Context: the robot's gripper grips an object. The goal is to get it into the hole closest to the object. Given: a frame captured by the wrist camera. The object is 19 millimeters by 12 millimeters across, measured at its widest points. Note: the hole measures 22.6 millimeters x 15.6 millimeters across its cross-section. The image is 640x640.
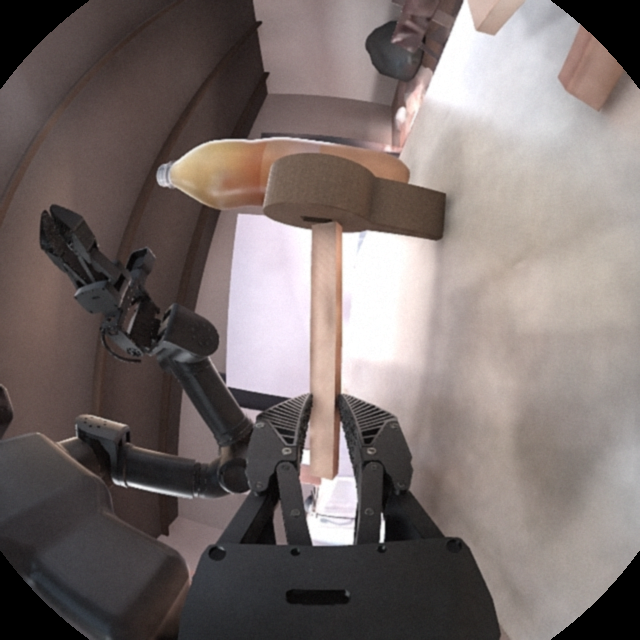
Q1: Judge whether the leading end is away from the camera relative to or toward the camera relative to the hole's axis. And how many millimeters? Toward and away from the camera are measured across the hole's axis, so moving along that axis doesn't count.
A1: Can't tell exactly from this view: probably between 9 mm toward and 5 mm away. I'd look again from closer, or from another side.
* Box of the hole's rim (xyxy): [299, 215, 332, 224]
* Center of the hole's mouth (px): (316, 220)
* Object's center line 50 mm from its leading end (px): (326, 293)
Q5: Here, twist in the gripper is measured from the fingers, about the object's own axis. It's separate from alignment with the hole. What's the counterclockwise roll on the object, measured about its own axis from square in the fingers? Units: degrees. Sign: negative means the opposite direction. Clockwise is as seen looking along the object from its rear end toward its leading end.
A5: 26
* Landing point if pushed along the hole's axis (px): (327, 222)
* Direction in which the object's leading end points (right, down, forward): [0.01, -1.00, 0.02]
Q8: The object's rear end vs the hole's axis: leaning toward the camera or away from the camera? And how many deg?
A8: Toward, 9°
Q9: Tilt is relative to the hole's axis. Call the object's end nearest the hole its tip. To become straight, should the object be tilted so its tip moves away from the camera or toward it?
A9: It should be tilted so its tip moves toward the camera.
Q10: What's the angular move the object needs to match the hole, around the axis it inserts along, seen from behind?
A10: 19 degrees clockwise
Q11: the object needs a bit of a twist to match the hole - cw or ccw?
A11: cw
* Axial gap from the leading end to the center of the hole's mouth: 3 mm
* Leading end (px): (327, 226)
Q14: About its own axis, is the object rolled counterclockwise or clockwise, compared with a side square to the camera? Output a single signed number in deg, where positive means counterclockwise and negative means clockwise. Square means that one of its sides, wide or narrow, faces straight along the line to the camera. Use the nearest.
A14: 24
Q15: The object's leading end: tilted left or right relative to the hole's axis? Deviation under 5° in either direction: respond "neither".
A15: Left
